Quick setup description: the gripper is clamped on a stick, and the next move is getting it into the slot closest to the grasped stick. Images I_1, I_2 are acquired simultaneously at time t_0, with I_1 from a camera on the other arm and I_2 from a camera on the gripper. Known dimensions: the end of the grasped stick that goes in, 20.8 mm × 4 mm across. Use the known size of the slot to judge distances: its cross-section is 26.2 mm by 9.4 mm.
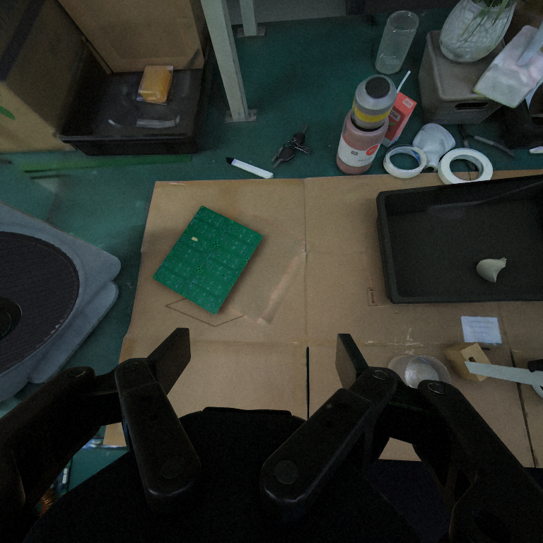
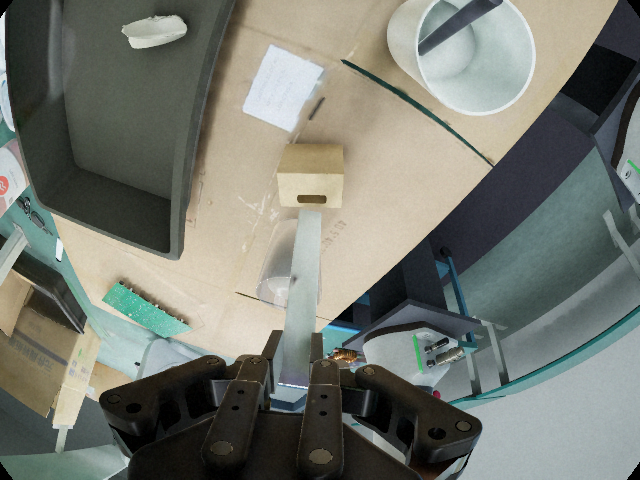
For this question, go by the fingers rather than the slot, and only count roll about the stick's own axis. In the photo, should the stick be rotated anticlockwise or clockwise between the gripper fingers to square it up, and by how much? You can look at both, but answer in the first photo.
It should be rotated 6° anticlockwise between the fingers.
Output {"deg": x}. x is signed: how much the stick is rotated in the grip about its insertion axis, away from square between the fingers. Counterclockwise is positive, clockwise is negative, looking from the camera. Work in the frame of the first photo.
{"deg": -6}
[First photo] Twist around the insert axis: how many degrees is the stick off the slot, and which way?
7°, clockwise
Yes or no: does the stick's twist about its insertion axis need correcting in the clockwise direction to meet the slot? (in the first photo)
No
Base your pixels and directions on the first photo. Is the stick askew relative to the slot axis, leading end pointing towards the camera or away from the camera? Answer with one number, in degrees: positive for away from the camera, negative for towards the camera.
1
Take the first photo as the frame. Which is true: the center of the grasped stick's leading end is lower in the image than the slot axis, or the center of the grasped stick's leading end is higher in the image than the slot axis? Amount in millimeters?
Lower, 5.9 mm
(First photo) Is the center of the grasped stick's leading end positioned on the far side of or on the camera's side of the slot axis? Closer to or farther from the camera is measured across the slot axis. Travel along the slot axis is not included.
Camera's side
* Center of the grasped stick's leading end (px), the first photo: (468, 367)
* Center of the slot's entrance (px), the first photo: (474, 364)
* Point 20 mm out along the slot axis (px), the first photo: (483, 365)
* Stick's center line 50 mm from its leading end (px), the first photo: (488, 370)
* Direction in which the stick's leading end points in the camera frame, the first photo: [0.10, 0.27, 0.96]
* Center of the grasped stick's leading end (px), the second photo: (310, 212)
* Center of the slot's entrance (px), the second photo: (311, 199)
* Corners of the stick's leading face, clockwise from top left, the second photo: (299, 209), (321, 211), (321, 215), (299, 212)
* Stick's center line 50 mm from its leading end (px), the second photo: (305, 255)
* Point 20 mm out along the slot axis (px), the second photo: (310, 214)
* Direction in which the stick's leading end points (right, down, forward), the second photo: [0.05, -0.74, 0.68]
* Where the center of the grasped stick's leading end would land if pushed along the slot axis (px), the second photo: (310, 211)
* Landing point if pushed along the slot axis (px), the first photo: (467, 366)
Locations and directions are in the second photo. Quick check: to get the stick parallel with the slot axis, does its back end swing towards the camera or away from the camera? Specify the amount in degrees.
Towards, 1°
